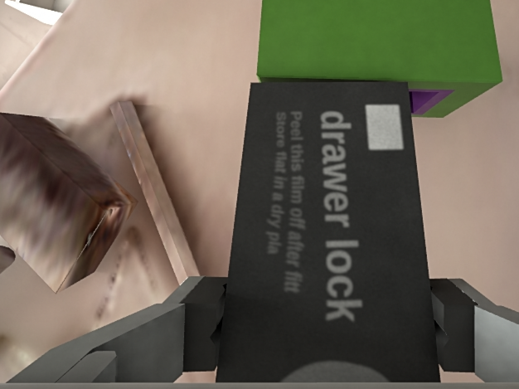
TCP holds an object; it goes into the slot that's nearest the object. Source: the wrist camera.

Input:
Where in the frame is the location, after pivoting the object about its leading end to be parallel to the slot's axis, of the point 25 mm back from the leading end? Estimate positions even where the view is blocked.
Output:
(326, 156)
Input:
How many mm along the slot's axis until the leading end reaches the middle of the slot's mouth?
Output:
4.5 mm
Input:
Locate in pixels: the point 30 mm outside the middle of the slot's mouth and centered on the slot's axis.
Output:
(361, 166)
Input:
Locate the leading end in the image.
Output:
(327, 92)
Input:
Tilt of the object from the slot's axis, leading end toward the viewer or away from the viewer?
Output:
Toward
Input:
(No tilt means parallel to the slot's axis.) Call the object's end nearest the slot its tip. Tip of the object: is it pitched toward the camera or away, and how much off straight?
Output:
Toward, 2°
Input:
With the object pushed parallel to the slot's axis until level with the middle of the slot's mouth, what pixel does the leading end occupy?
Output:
(327, 81)
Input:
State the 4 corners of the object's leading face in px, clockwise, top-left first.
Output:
(250, 78), (407, 81), (388, 103), (261, 100)
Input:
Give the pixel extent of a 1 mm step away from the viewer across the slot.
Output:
0.9
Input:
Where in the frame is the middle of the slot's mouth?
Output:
(360, 102)
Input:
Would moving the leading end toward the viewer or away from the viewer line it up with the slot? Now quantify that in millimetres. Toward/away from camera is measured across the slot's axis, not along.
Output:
20.9 mm away
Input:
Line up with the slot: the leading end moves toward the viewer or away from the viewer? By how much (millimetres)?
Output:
20.9 mm away
